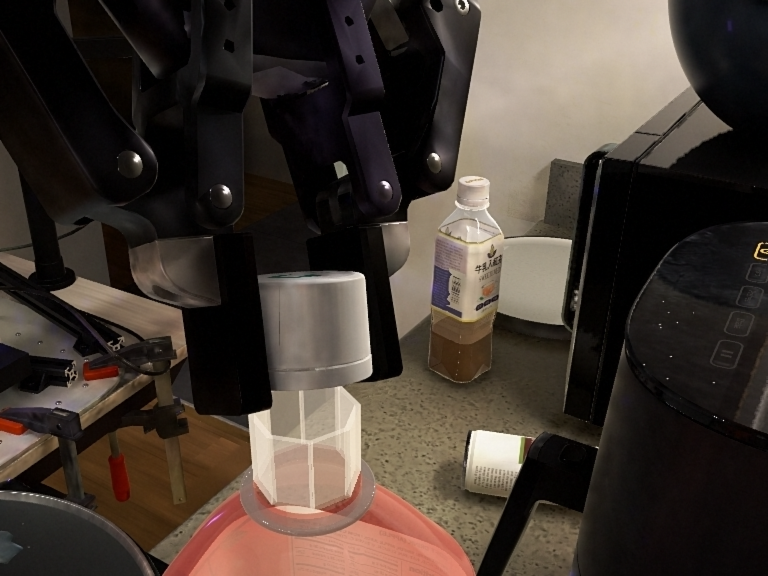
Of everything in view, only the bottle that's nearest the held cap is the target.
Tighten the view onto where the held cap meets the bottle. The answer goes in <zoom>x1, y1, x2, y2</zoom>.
<zoom>200, 190, 480, 470</zoom>
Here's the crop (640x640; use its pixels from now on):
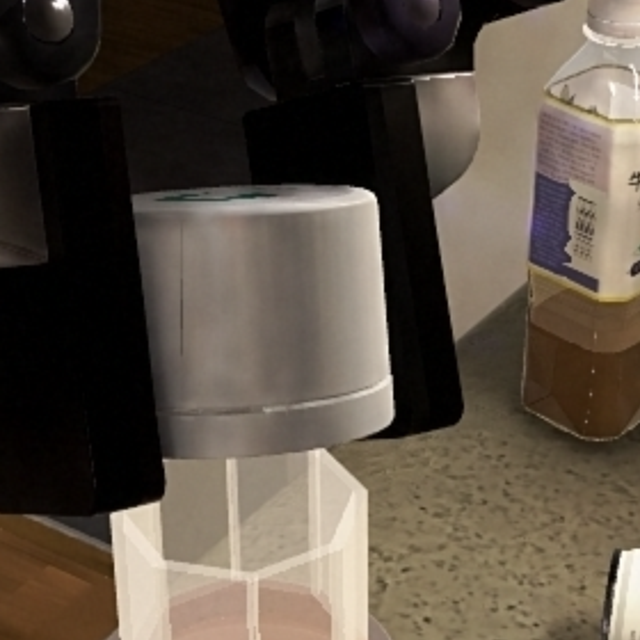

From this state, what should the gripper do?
Swing the held cap's top 22.1° toward the viewer, pivoting on its bottom. Then push it straight on.
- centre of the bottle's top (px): (239, 501)
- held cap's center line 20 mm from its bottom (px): (225, 227)
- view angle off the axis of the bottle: 54.1°
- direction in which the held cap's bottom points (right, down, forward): [0.05, 0.99, 0.10]
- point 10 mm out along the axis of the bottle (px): (237, 419)
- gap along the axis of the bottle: 9.4 mm
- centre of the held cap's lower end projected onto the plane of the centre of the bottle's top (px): (238, 502)
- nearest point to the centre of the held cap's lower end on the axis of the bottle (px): (237, 424)
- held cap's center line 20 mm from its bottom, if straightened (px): (231, 249)
